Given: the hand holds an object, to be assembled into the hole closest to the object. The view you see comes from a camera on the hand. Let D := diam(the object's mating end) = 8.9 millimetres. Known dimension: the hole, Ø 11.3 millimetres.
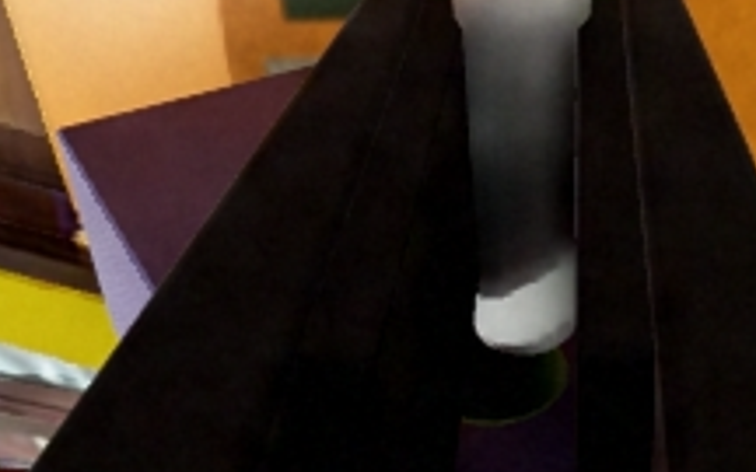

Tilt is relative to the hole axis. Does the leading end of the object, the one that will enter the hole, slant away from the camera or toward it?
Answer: away

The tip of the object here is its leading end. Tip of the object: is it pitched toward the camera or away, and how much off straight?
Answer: Away, 2°

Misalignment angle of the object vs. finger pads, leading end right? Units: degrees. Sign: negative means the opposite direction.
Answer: -1

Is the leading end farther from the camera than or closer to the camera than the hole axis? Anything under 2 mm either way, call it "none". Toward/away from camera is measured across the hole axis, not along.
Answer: none

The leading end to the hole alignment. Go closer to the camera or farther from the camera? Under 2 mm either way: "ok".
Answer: ok

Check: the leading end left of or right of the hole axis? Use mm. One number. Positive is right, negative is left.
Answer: 2.7

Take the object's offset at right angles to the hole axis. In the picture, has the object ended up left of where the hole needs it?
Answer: No

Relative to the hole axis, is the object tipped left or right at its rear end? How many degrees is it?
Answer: right, 1 degree
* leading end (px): [525, 333]
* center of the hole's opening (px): [493, 372]
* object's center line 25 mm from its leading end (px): [523, 56]
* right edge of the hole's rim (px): [563, 369]
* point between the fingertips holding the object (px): [527, 132]
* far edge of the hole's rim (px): [493, 328]
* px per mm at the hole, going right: 12.2
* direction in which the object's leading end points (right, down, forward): [-0.02, 0.84, 0.55]
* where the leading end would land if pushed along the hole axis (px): [526, 359]
